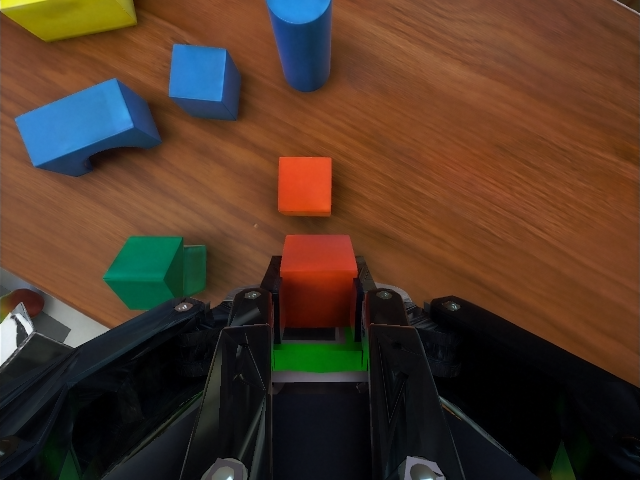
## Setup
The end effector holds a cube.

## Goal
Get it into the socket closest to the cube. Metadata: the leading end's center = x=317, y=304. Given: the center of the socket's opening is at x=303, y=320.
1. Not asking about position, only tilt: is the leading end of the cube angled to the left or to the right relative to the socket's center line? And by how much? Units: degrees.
1° right

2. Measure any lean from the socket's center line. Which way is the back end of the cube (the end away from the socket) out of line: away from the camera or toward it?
Toward it

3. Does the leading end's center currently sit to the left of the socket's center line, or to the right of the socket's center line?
Right

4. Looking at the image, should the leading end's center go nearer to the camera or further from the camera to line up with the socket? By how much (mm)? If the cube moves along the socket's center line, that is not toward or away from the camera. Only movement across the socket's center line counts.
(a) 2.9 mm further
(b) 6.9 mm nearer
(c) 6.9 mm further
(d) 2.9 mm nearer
b

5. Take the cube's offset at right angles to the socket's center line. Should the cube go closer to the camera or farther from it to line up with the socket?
Closer

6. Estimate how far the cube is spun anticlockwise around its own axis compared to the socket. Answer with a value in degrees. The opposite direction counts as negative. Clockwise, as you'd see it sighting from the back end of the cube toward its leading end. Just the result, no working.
+2
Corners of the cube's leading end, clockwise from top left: x=288, y=285, x=346, y=284, x=353, y=327, x=282, y=328
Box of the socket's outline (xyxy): [262, 304, 339, 340]
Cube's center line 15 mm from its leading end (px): x=317, y=277
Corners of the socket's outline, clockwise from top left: x=274, y=304, x=336, y=305, x=339, y=340, x=262, y=339
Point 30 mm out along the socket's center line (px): x=303, y=254
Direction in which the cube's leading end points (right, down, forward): [-0.01, 0.89, 0.46]
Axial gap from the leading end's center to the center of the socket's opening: 4.4 mm
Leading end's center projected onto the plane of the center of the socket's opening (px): x=317, y=313
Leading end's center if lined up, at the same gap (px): x=303, y=311
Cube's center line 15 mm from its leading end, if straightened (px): x=317, y=273
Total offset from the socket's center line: 9.4 mm
